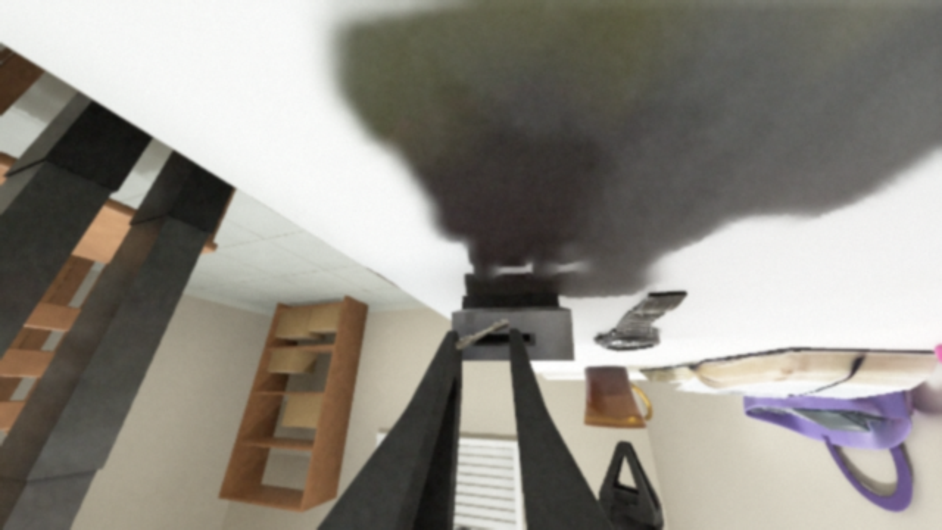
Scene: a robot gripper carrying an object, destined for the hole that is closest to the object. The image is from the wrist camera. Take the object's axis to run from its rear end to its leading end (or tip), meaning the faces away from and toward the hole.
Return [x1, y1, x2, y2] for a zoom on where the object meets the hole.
[390, 260, 560, 430]
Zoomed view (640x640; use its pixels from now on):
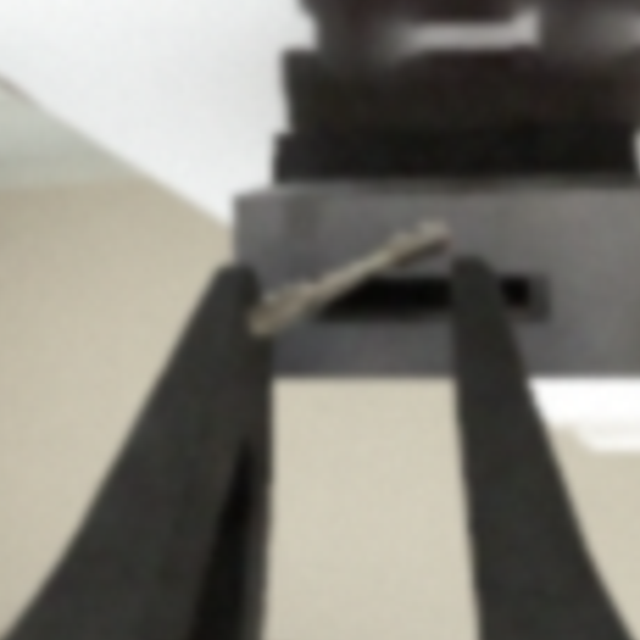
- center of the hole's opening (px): [427, 299]
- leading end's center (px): [356, 273]
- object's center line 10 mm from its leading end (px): [346, 276]
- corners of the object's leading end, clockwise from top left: [261, 304], [442, 219], [453, 243], [271, 328]
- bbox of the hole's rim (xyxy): [324, 277, 533, 321]
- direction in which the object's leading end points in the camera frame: [0.14, 0.21, 0.97]

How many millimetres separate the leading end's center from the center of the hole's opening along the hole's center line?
Hard to tell from nearly end-on: about 2 to 14 mm. A look from the side would help.
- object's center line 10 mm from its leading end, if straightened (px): [347, 288]
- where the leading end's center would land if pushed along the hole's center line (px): [359, 269]

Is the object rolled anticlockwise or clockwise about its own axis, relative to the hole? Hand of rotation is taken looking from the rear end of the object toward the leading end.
anticlockwise

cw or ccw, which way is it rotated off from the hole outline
ccw

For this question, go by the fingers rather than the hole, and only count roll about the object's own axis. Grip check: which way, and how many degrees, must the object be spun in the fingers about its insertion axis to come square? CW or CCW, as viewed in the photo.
CW 23°

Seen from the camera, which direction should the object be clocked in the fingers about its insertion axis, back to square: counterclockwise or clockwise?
clockwise

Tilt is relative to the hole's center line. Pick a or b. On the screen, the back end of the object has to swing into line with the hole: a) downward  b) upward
a

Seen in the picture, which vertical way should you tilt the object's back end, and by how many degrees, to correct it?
Down, 6°

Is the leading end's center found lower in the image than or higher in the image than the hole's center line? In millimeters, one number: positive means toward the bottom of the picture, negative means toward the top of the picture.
-3.0

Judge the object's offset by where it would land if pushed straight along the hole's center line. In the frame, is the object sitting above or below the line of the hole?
Above
